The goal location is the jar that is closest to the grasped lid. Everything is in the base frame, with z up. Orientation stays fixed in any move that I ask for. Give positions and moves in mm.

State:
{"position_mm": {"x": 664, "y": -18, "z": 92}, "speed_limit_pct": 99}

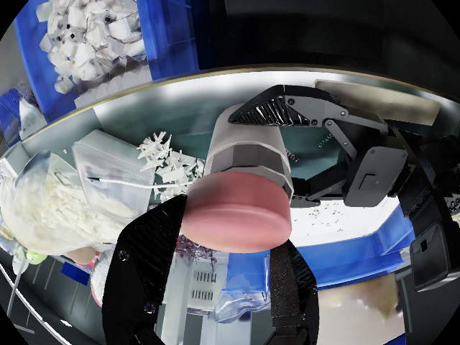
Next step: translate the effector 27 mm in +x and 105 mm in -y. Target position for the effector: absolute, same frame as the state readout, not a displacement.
{"x": 691, "y": -123, "z": 92}
